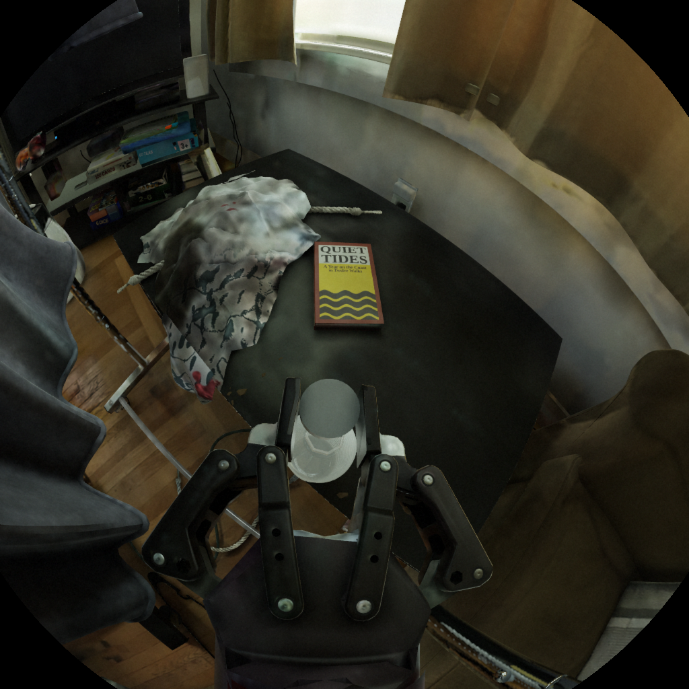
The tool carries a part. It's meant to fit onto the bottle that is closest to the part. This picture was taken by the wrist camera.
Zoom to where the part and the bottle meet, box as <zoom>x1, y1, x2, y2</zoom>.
<zoom>280, 380, 390, 490</zoom>
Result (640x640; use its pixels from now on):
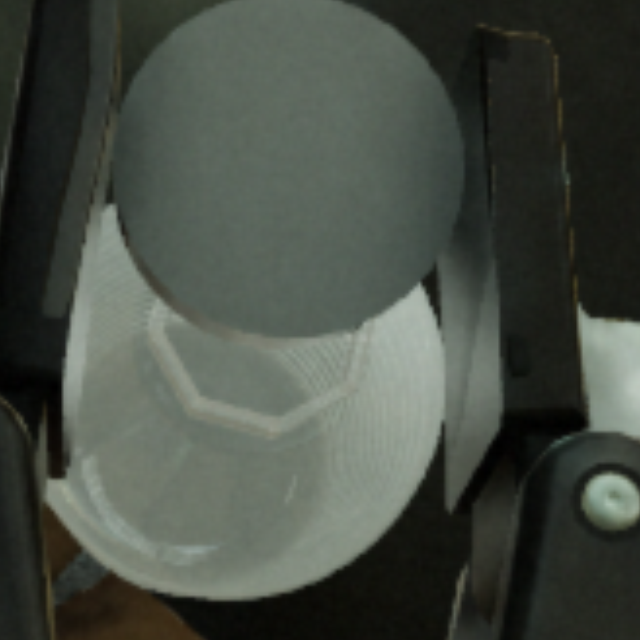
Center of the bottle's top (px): [264, 317]
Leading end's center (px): [277, 186]
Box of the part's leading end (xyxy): [114, 29, 439, 349]
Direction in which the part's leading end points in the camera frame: [-0.14, 0.40, 0.91]

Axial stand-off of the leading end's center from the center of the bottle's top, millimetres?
Can't tell exactly from nearly end-on: roughly 18 to 37 mm. A side view would settle it.
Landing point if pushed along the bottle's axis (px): [252, 252]

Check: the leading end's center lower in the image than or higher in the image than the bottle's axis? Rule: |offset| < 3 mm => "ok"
Higher

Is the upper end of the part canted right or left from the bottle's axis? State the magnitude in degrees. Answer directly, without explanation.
0°

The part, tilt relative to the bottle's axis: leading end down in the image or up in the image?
Up

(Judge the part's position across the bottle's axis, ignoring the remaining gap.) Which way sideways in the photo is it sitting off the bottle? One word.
left
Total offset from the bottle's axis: 7.2 mm
